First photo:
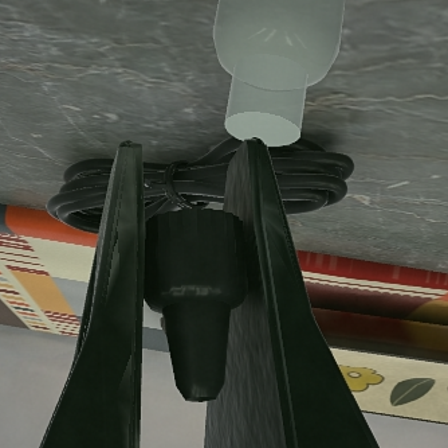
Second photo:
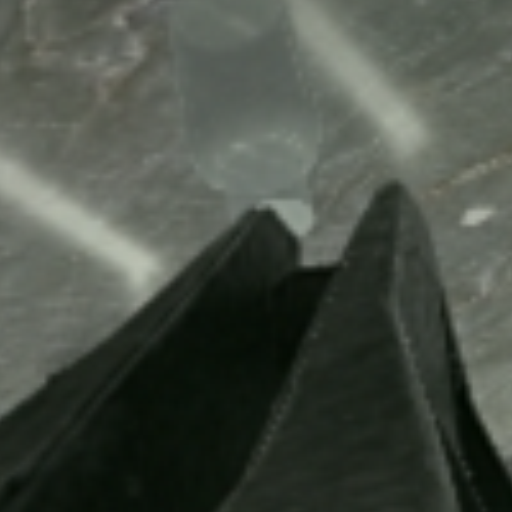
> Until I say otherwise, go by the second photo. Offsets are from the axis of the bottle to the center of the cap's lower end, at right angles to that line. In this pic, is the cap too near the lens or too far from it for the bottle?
Too near
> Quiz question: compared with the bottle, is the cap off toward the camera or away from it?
Toward it
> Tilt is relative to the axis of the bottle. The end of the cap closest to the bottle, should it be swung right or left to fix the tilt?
It should be swung left.
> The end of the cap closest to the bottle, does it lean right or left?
It leans right.
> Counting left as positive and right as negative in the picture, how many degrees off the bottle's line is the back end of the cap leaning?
10°
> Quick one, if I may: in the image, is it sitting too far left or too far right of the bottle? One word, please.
right
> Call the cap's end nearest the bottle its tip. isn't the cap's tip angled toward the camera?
yes
